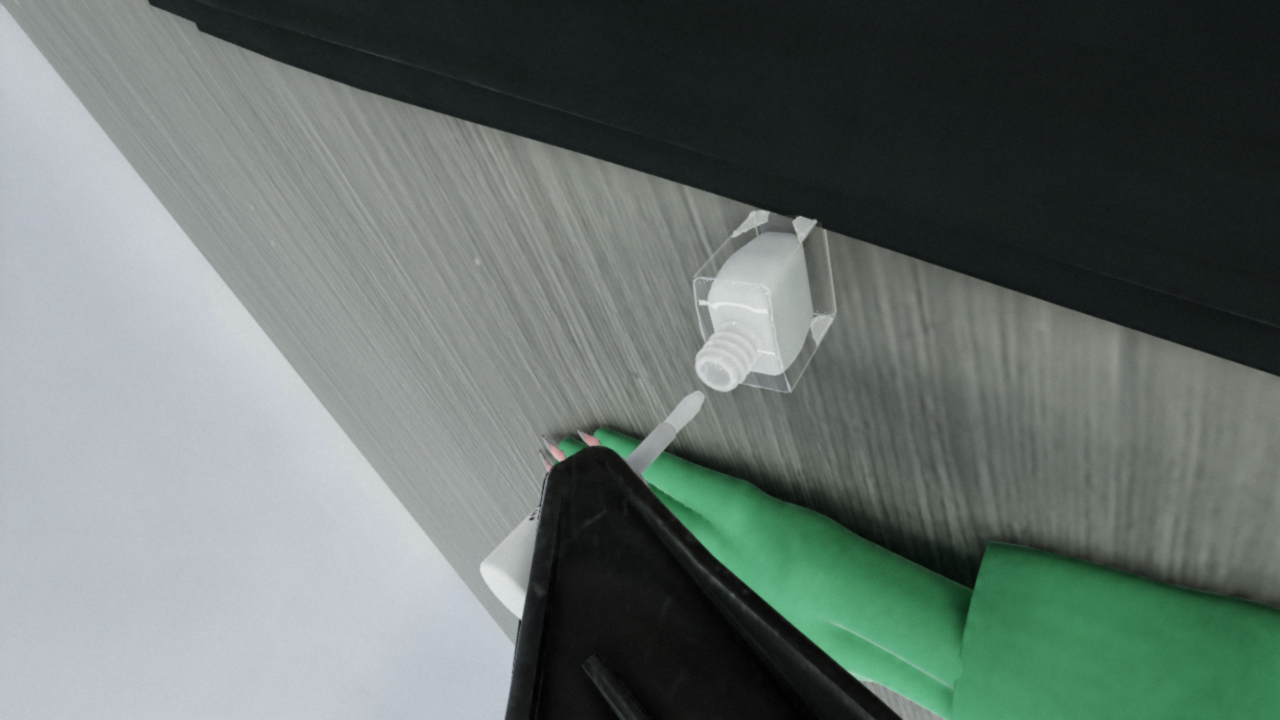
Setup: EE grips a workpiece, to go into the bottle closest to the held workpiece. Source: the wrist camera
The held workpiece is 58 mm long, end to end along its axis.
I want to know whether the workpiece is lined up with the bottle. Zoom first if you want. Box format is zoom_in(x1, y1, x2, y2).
zoom_in(560, 320, 760, 520)
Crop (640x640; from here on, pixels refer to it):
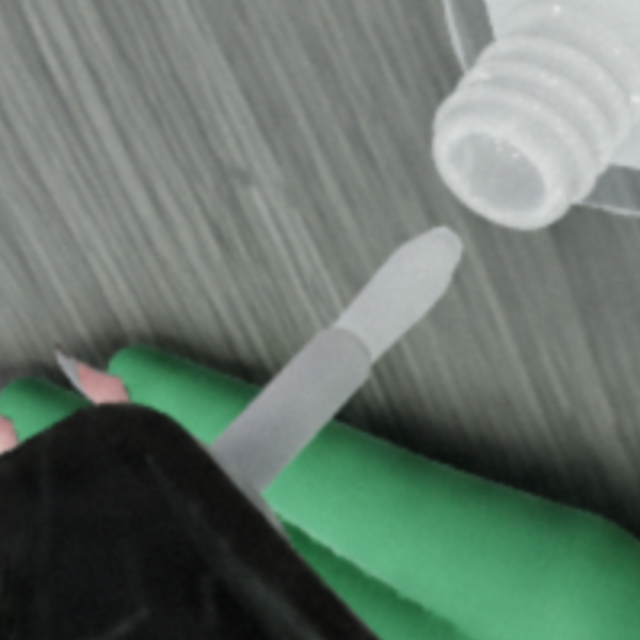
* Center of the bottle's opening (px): (495, 176)
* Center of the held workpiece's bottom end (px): (449, 240)
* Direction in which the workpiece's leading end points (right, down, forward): [0.61, -0.58, 0.54]
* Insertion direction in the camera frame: [0.53, -0.63, 0.56]
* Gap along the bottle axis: 6.5 mm
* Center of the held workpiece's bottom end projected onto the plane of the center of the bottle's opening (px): (495, 177)
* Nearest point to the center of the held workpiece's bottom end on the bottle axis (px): (449, 239)
